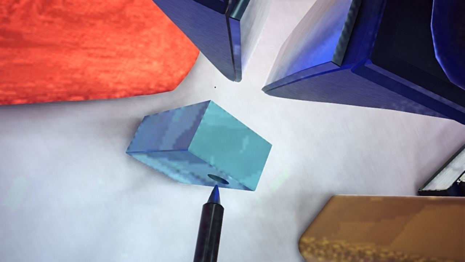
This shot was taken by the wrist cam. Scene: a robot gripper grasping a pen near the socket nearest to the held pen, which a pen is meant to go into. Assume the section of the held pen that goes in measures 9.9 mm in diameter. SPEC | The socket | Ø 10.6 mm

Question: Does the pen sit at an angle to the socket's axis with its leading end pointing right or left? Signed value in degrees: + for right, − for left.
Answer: -13
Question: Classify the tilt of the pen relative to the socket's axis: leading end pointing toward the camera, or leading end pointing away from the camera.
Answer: away
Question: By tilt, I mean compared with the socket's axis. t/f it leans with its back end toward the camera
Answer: true
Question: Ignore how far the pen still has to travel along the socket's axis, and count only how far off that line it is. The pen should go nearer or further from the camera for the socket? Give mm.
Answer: Nearer, 4.7 mm.
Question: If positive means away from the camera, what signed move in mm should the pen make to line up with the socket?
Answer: -4.7 mm
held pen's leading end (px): (216, 185)
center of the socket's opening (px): (218, 179)
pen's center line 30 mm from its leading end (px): (206, 251)
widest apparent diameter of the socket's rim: 23 px
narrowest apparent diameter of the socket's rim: 5 px
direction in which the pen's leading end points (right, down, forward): [0.12, -0.86, 0.49]
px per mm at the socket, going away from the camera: 0.5
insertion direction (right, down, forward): [0.37, -0.86, 0.34]
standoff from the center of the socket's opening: 1.8 mm
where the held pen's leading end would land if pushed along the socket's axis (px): (218, 181)
